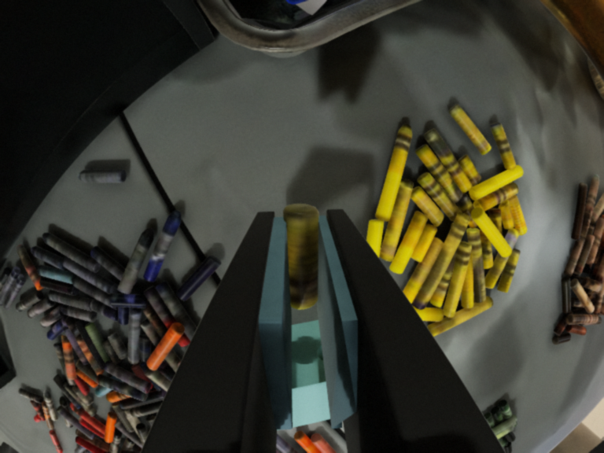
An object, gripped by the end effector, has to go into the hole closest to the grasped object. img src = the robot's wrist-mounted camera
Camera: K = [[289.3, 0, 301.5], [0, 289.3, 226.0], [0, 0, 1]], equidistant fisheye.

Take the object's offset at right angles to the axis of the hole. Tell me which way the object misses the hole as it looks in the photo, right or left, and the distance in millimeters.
Left, 8.2 millimeters
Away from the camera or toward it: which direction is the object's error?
Toward the camera.
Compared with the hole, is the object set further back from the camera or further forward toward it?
Further forward
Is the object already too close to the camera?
Yes
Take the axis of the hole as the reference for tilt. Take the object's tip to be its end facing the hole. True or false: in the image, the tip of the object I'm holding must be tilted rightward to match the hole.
True
